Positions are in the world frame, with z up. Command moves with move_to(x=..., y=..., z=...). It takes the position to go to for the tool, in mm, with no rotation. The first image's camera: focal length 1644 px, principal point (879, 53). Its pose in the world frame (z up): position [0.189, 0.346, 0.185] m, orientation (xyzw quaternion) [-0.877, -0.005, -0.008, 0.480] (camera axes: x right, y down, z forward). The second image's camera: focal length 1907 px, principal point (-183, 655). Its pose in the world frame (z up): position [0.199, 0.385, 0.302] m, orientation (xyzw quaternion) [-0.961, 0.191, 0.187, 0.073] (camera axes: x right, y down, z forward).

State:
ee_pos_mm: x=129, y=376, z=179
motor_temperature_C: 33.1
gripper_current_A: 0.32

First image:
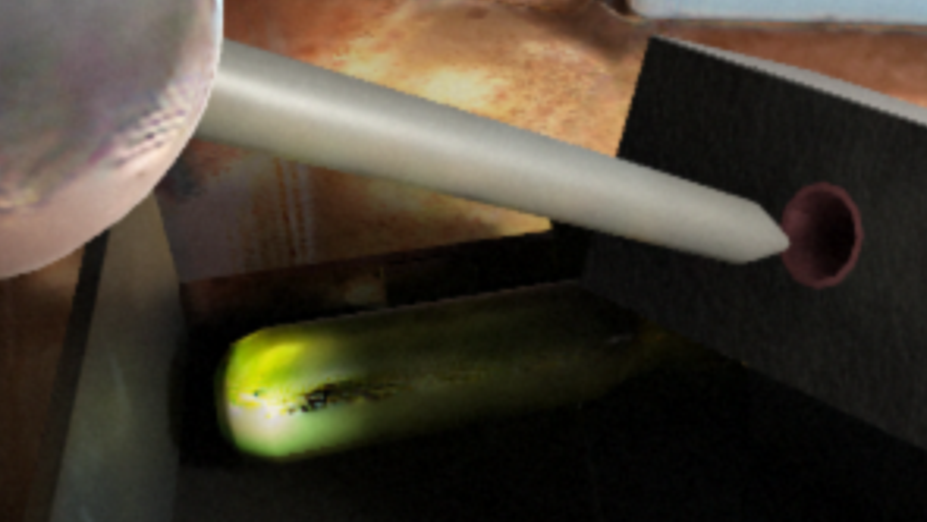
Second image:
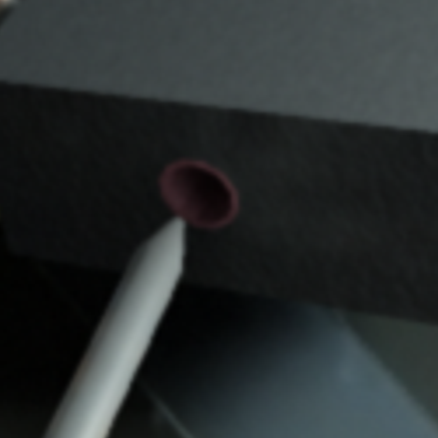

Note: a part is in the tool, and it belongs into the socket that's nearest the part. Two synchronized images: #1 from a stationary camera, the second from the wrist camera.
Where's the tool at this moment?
x=129, y=376, z=179
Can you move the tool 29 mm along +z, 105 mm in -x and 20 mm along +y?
move_to(x=24, y=396, z=208)
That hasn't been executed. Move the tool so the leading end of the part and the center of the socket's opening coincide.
move_to(x=132, y=378, z=178)
